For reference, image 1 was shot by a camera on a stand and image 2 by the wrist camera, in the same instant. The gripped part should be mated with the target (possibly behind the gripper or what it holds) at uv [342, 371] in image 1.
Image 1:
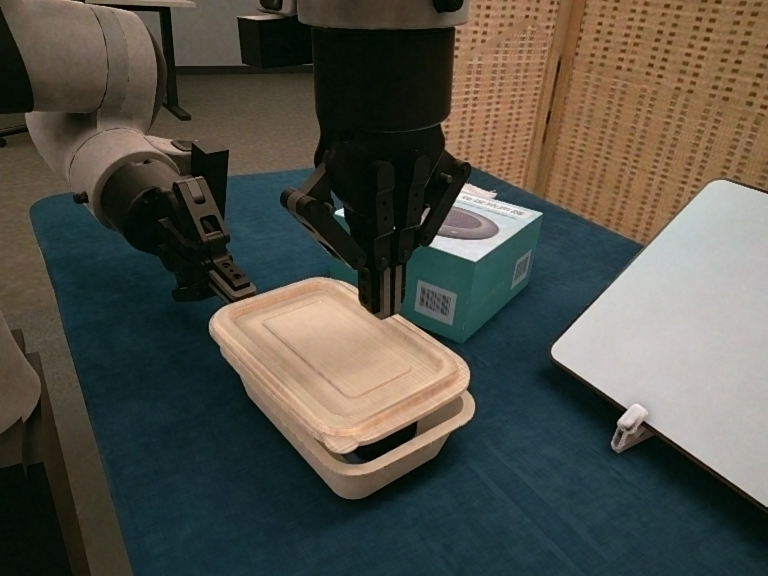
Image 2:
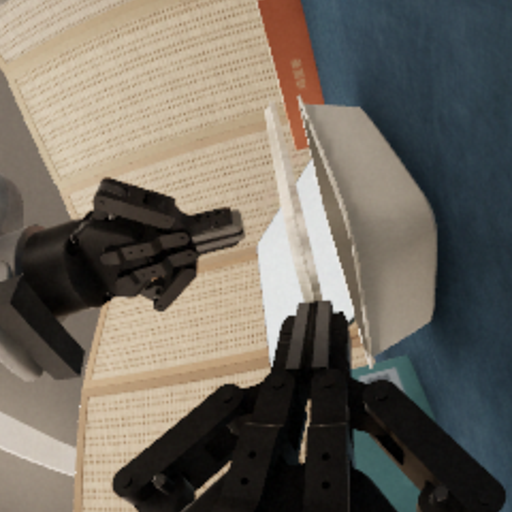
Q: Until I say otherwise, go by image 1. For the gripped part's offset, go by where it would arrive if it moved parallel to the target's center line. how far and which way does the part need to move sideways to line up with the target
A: 7 mm right

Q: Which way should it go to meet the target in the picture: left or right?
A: Right

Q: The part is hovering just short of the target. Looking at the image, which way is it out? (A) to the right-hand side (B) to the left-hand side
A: B

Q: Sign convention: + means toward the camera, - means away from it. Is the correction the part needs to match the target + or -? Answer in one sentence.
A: The correction is +.
